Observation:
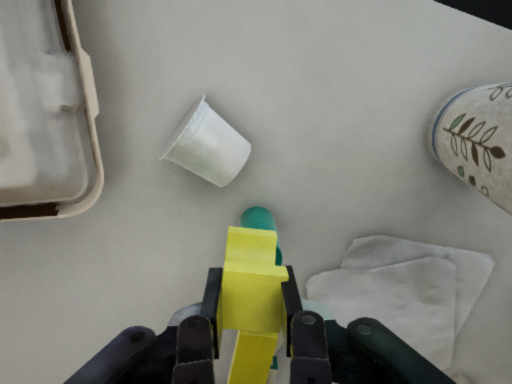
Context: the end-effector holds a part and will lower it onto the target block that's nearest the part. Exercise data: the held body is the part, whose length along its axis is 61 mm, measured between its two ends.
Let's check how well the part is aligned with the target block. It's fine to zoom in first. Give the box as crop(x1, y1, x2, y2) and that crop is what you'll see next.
crop(170, 180, 350, 360)
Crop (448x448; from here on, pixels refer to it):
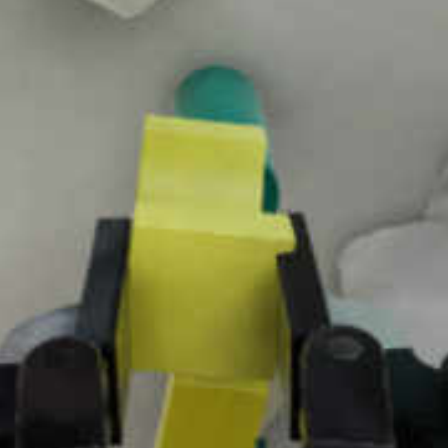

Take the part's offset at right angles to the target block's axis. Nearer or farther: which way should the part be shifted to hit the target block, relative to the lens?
Farther

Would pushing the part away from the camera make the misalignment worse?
No

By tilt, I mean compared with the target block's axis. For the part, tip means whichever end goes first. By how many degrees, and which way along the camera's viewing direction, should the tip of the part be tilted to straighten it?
5.4° toward the camera

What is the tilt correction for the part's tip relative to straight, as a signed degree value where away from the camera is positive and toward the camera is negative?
-5.4°

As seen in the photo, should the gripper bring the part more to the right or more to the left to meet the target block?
It should bring it more to the right.

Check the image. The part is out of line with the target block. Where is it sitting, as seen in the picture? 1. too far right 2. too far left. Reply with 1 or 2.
2

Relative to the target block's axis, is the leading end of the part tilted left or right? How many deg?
1.0 deg left

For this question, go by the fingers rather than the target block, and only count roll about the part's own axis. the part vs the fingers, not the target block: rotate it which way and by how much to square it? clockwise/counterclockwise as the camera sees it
counterclockwise, 8.4°

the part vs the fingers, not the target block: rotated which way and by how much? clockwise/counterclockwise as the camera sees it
clockwise, 8.4°
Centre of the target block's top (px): (224, 199)
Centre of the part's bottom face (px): (198, 175)
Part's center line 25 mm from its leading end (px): (200, 219)
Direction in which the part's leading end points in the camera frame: [-0.04, -0.22, 0.97]
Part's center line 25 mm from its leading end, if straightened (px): (199, 229)
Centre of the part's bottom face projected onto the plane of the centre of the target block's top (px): (197, 171)
